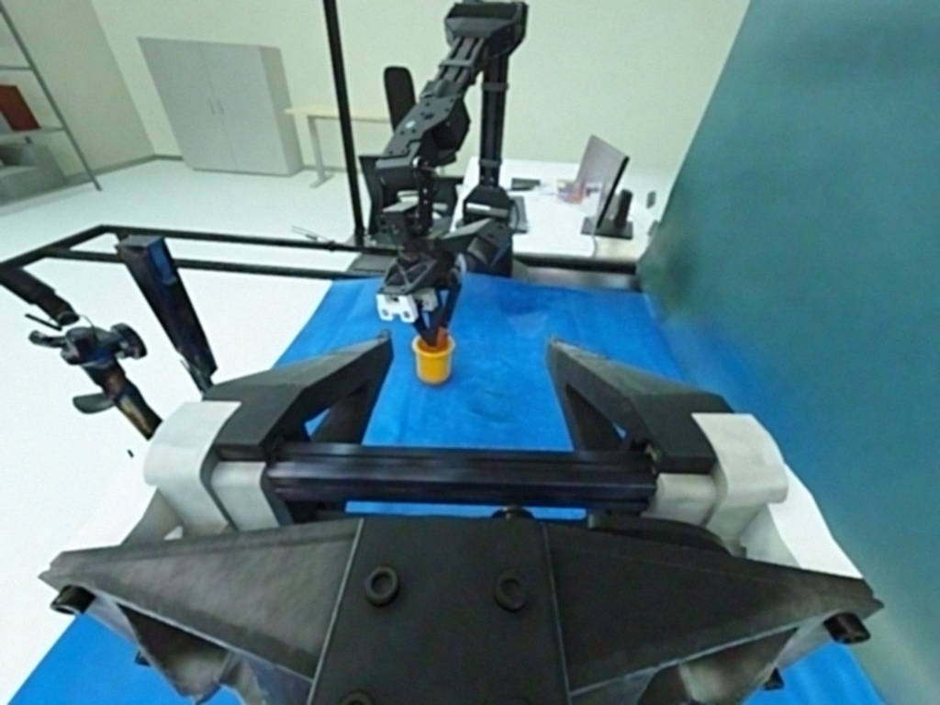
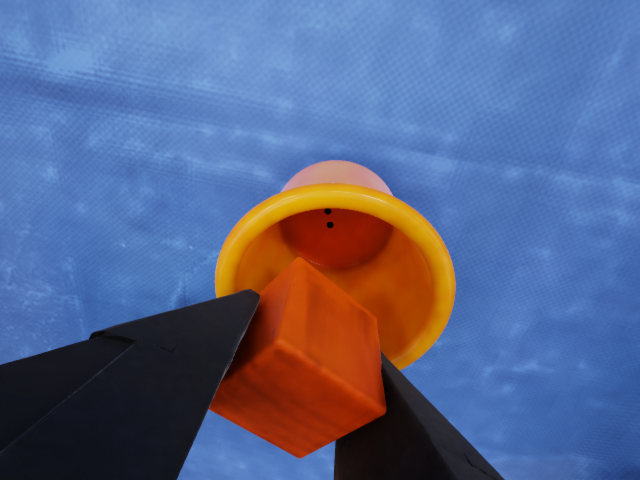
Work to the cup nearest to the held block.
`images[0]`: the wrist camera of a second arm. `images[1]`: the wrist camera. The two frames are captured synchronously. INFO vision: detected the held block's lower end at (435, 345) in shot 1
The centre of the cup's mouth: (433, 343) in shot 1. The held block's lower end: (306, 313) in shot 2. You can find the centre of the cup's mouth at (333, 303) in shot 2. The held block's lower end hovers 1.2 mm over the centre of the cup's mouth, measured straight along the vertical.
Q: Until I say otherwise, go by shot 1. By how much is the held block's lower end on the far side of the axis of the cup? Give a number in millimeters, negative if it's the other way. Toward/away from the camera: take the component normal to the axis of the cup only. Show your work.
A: Shot 1: leading end at (435, 345), cup at (433, 343)
Shot 2: leading end at (306, 313), cup at (333, 303)
Let g be the gap along the axis, d the offset away from shot 1's camera, and s the offset to the right in shot 1
s ≈ 2.9 mm
In shot 1 it looks -3.0 mm out along the axis: 0.8 g + 0.6 d = -3.0
In shot 2 it looks -6.7 mm across the axis (right is positive): 1.0 d - 0.02 s = -6.7
Solving: g = 1.2 mm, d = -6.6 mm
Answer: -6.6

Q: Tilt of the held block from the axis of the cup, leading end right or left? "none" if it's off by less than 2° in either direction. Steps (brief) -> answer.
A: Leading end at (435, 345)
10 mm back along its center line: (436, 339)
If it were straight, that would be at (435, 339)
The difference has a component of 0.4 px right
At about 0.7 px/mm, that's 0.4 / 0.7 = 0.6 mm
Its back end leans asin(0.6 / 10) = 3° that way, so its leading end points left
Answer: left
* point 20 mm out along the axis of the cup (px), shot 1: (433, 332)
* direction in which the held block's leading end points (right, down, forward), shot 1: [-0.12, 0.79, 0.60]
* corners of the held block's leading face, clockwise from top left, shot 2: (237, 312), (299, 253), (377, 315), (311, 361)
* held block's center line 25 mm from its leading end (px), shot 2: (290, 409)
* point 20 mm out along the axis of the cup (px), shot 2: (329, 367)
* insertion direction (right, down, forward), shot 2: [0.08, -0.43, 0.90]
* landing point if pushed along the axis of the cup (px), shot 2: (306, 310)
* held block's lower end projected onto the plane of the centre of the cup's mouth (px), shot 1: (435, 346)

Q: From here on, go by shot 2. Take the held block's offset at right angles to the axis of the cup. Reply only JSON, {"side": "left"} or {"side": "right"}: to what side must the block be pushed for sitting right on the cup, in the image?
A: {"side": "right"}

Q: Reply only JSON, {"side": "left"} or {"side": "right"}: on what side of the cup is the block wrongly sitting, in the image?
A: {"side": "left"}
